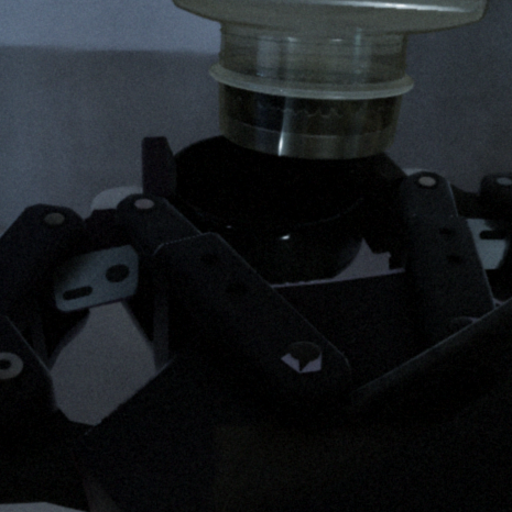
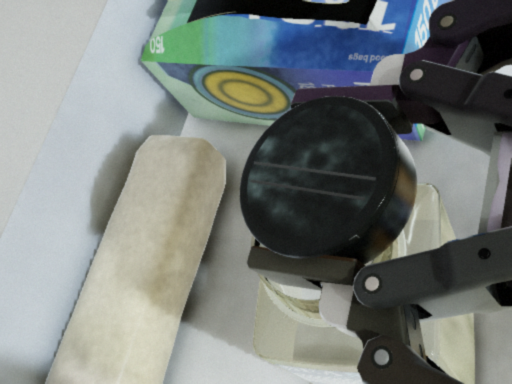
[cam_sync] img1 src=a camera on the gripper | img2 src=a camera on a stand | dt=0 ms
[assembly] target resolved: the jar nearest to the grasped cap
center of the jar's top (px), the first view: (306, 132)
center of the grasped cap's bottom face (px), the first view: (268, 172)
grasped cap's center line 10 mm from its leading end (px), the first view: (265, 204)
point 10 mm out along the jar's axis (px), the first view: (303, 167)
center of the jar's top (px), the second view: (314, 234)
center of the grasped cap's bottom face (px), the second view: (337, 195)
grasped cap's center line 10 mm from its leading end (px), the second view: (324, 183)
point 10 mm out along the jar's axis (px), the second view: (305, 223)
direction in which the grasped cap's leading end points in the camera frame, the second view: [0.54, 0.39, 0.75]
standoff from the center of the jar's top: 8.6 mm
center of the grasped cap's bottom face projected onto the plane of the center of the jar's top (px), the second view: (344, 205)
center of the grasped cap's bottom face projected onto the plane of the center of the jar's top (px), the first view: (270, 141)
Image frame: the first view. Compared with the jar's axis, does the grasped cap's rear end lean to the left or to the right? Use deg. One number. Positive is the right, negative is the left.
0
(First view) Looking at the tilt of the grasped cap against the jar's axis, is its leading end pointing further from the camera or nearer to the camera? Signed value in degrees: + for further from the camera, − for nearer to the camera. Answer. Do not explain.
-9
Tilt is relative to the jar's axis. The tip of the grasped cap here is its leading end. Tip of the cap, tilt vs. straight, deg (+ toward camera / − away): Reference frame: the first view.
9°
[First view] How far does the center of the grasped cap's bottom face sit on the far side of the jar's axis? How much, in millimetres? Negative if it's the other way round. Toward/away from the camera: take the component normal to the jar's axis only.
-11.1
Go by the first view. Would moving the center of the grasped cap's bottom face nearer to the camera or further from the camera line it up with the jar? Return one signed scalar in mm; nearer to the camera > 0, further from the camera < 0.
-11.1
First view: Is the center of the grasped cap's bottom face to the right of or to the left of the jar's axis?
left
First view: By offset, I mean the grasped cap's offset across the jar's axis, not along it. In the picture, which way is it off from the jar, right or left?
left
